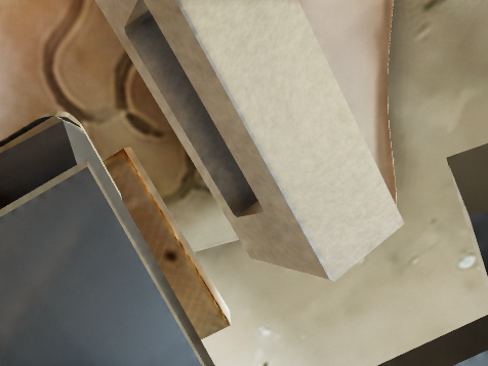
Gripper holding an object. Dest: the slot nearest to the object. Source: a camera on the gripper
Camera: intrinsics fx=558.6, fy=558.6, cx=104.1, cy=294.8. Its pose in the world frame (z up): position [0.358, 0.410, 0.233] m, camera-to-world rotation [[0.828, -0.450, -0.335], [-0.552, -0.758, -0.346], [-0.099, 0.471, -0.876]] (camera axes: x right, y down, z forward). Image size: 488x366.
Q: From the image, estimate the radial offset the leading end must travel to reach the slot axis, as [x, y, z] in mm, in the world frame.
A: [3.3, 27.7, 6.5]

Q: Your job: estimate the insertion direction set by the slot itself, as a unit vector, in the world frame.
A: [0.89, 0.00, -0.45]

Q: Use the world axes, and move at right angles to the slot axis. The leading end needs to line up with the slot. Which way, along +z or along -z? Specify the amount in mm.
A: 6.5 mm +z

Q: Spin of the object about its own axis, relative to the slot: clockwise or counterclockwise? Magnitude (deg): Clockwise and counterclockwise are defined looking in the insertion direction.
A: 1 degree counterclockwise

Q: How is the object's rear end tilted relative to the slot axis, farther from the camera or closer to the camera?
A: Farther

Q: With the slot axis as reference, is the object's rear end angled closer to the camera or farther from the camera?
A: Farther

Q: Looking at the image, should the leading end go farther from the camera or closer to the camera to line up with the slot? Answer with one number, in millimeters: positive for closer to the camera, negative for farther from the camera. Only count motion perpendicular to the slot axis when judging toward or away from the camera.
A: 14.8

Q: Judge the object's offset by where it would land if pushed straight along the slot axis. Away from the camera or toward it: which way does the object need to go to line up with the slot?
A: toward

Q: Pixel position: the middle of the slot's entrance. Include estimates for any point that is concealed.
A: (194, 121)

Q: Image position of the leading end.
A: (182, 237)

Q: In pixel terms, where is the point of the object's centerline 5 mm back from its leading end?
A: (168, 244)

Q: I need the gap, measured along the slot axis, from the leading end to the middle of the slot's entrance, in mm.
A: 18.5

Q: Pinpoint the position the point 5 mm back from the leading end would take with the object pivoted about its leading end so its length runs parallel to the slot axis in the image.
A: (169, 246)

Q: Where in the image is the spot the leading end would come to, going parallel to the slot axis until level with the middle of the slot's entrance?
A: (228, 200)
